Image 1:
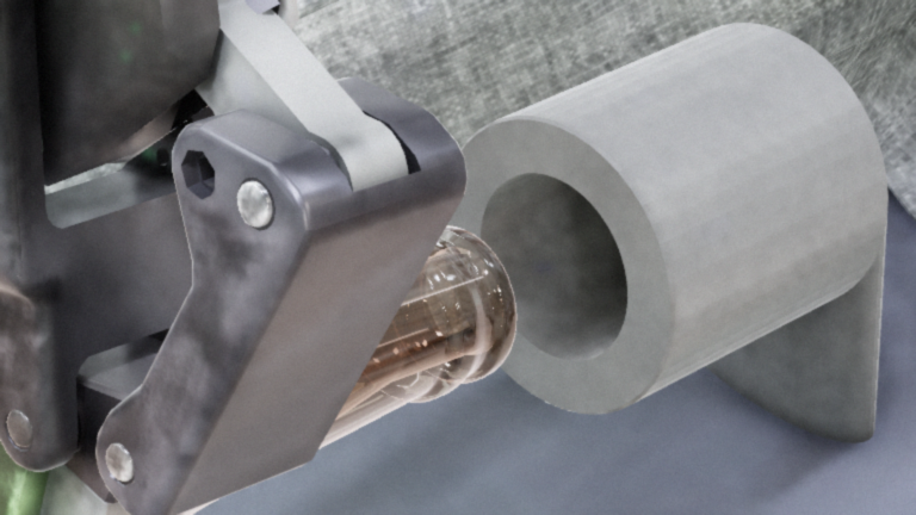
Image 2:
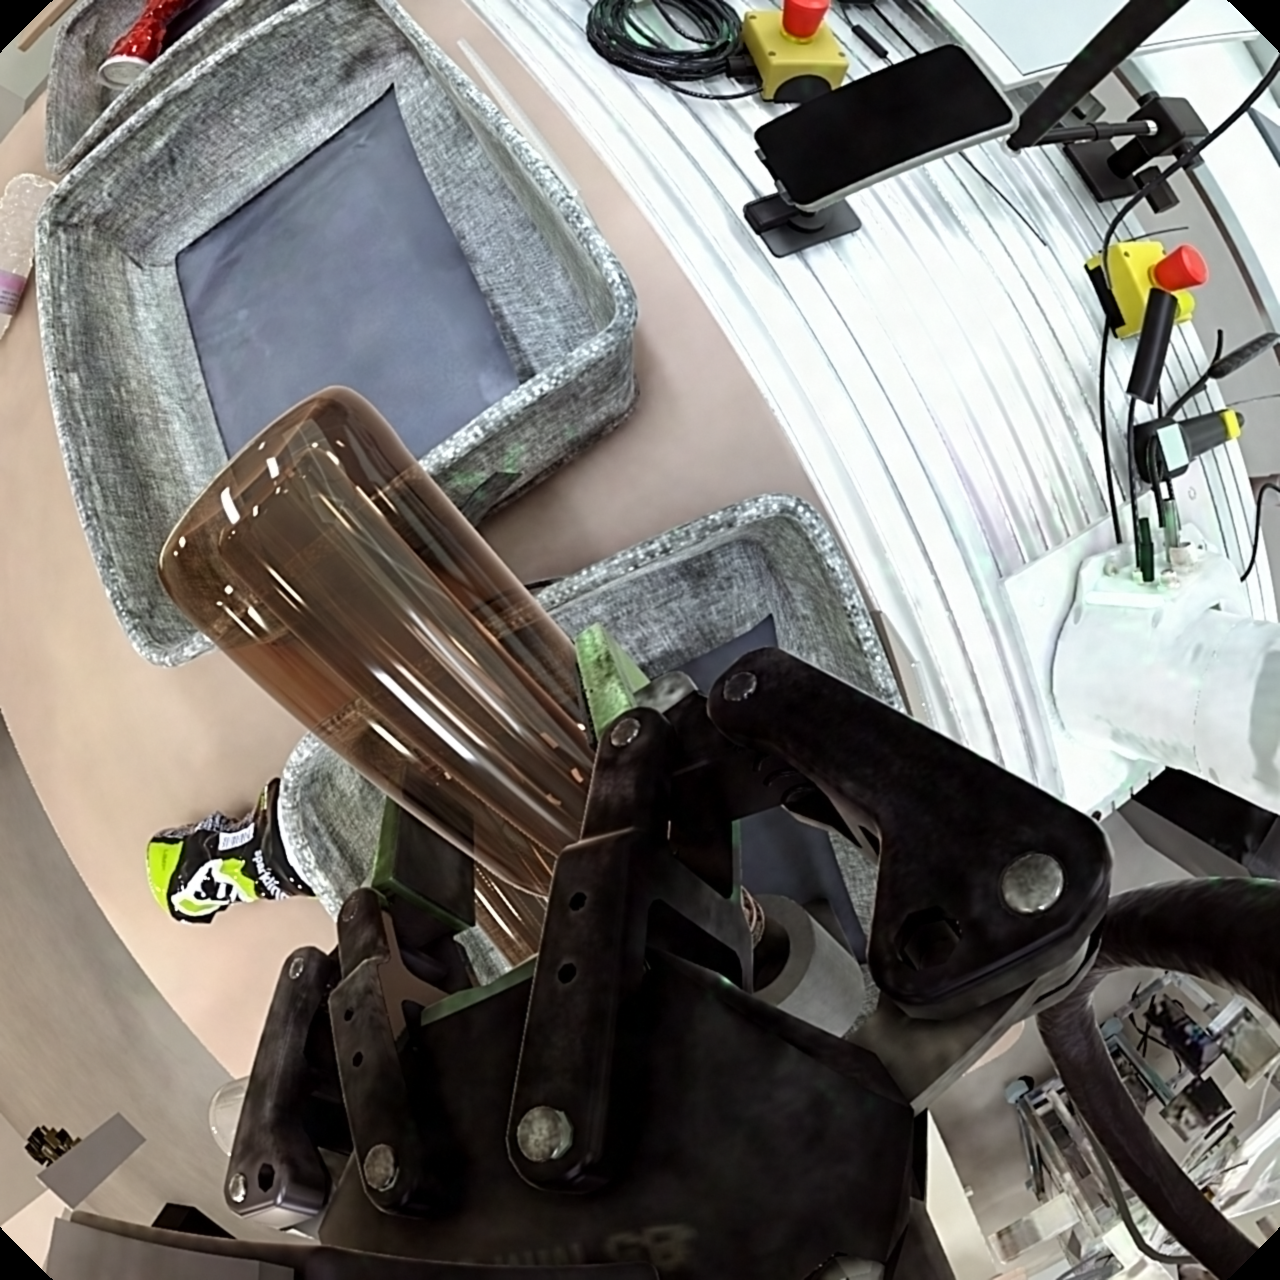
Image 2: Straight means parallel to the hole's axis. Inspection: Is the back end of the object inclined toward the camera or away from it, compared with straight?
The back end is inclined 6° toward the camera.

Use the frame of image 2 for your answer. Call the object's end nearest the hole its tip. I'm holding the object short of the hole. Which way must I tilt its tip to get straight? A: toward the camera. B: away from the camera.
A

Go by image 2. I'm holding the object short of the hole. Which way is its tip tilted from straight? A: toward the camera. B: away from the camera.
B

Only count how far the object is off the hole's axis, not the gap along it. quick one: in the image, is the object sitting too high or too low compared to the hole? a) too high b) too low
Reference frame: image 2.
a

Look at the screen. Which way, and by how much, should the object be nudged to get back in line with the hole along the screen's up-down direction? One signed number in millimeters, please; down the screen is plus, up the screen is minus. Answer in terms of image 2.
+3.3 mm

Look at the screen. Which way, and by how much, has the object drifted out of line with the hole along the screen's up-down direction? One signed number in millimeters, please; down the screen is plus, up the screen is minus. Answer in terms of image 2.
-3.3 mm
